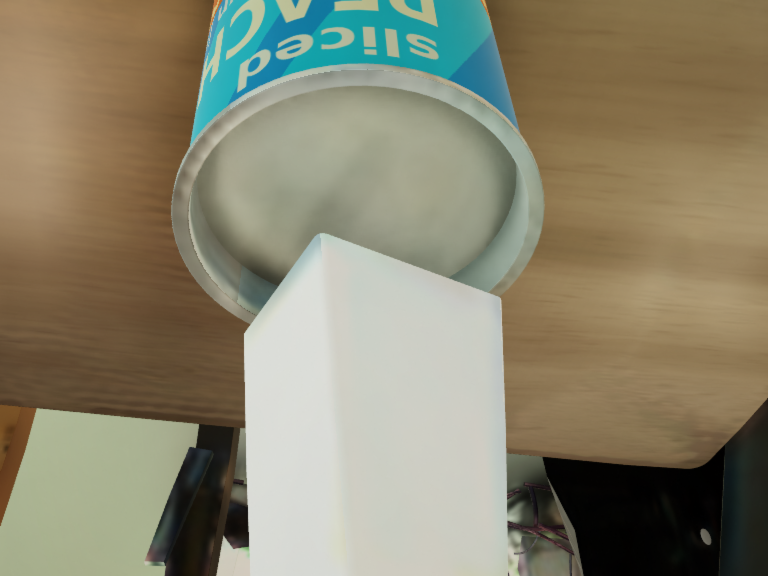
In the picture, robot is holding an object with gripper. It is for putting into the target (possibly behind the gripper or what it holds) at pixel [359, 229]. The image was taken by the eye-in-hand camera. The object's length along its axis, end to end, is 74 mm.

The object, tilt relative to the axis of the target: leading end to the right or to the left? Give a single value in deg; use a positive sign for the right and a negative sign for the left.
0
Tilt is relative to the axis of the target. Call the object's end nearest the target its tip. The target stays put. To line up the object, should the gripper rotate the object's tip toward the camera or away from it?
Rotate the tip 5° away from the camera.
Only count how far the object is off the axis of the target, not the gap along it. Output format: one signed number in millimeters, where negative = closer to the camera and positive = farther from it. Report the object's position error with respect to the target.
11.7
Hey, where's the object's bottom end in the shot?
x=367, y=314
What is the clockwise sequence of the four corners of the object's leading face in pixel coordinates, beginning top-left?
x=319, y=227, x=503, y=295, x=405, y=381, x=236, y=331
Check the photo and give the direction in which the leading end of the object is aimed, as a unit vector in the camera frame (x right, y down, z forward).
[-0.04, -0.78, 0.62]
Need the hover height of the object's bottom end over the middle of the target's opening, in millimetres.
10.1 mm
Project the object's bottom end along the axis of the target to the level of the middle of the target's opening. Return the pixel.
x=365, y=274
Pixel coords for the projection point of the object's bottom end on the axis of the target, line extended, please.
x=361, y=269
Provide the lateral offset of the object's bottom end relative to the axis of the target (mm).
11.8 mm
